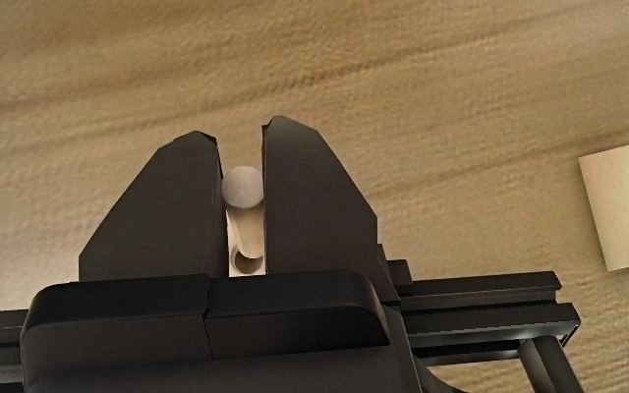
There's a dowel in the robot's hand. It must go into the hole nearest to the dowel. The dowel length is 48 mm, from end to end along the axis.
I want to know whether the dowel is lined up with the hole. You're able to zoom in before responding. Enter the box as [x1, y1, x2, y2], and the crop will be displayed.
[210, 210, 310, 310]
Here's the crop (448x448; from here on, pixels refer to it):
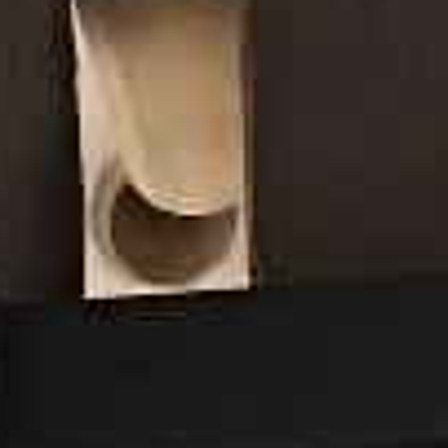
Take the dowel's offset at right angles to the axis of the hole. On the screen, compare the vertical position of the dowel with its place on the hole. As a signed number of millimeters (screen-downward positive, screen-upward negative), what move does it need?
+4.2 mm
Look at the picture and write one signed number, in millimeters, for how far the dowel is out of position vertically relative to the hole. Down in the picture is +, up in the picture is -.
-4.2 mm
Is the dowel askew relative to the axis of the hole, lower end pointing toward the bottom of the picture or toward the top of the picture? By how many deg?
10° down
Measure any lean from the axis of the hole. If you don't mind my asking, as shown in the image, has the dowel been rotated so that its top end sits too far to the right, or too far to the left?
Its top end sits 2° too far to the left.
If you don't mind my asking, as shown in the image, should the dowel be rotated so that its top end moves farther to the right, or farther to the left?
Its top end should move 2° farther to the right.
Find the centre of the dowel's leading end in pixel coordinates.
(195, 146)
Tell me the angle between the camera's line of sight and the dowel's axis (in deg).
14
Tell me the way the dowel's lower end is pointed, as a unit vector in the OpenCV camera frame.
[-0.07, 0.33, 0.94]
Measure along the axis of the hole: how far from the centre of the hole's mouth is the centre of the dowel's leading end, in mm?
Hard to tell when looking along the axis: roughly 0 to 7 mm. A look from the side would settle it.
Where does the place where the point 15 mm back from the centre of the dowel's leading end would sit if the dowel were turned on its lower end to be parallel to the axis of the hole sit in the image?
(191, 128)
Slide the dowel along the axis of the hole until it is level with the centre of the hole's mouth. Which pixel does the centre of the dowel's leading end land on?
(196, 151)
